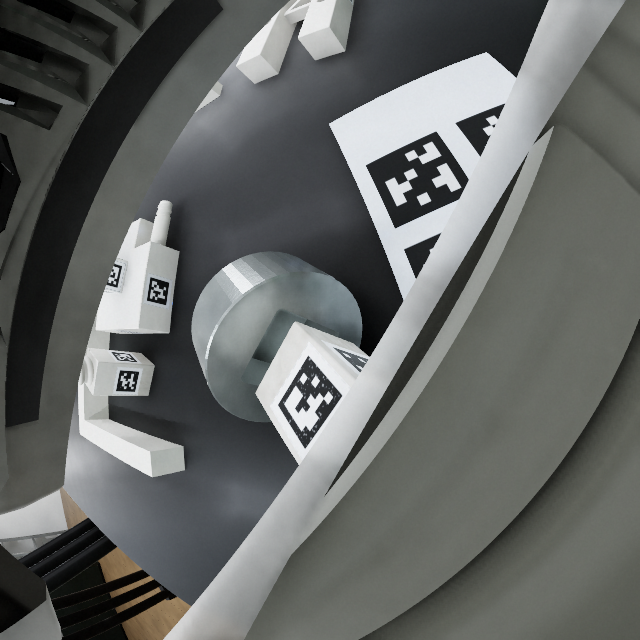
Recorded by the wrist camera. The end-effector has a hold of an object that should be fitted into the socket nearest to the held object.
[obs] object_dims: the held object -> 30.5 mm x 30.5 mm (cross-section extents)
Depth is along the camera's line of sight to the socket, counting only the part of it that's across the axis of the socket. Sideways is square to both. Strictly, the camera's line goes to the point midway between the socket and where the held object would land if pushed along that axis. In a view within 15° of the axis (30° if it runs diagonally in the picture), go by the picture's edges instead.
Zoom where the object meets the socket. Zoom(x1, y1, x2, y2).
zoom(240, 230, 410, 400)
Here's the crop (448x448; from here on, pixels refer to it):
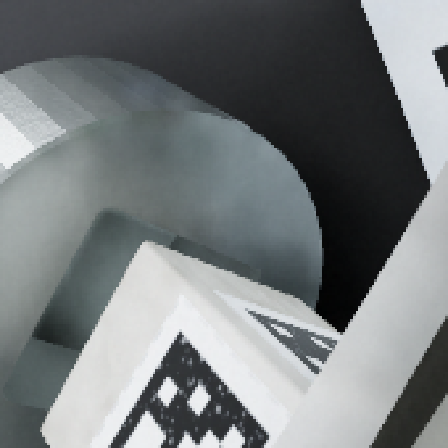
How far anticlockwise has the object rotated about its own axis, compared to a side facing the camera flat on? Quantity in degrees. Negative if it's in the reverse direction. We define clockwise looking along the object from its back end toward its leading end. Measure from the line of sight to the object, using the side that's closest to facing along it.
26
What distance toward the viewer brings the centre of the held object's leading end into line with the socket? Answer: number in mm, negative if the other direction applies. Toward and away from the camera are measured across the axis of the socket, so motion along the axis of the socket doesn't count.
-3
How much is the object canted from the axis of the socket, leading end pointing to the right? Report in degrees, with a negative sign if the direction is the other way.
0
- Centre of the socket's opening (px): [136, 333]
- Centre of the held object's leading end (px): [174, 361]
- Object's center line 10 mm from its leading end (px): [209, 402]
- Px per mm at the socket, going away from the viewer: 4.9
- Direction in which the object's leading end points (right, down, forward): [-0.49, -0.42, 0.76]
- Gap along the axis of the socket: 12 mm
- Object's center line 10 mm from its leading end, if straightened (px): [209, 402]
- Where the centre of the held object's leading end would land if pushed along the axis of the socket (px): [135, 317]
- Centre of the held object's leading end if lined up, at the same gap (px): [174, 377]
